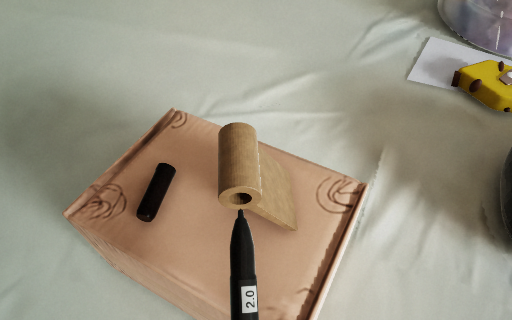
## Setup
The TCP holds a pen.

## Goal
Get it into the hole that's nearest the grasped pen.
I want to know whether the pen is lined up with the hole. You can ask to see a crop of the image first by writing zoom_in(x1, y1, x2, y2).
zoom_in(160, 120, 340, 300)
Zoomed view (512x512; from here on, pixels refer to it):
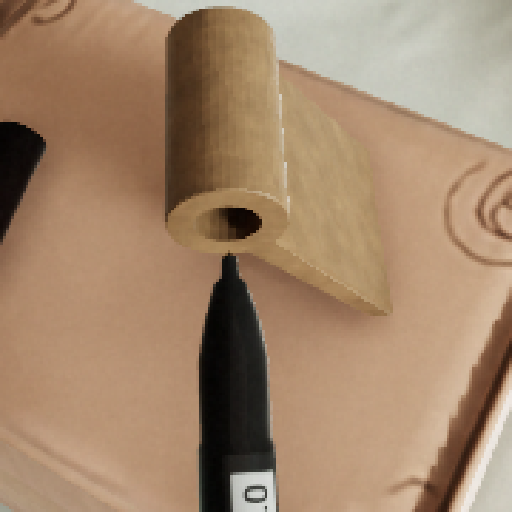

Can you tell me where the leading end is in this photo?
(229, 251)

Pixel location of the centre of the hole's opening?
(227, 224)

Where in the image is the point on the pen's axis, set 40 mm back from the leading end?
(236, 456)

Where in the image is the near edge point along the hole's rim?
(227, 206)

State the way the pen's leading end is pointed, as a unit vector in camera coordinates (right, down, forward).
[-0.05, -0.94, 0.34]

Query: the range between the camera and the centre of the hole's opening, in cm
21.4 cm

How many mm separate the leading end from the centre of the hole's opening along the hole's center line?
11.0 mm

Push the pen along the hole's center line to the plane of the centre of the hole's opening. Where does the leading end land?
(227, 205)

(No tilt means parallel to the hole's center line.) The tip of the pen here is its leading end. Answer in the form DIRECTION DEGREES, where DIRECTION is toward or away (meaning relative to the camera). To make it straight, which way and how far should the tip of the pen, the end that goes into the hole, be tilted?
away 17

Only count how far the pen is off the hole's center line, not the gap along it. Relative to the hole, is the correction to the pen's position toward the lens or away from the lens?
Away from the lens

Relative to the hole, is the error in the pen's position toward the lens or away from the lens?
Toward the lens
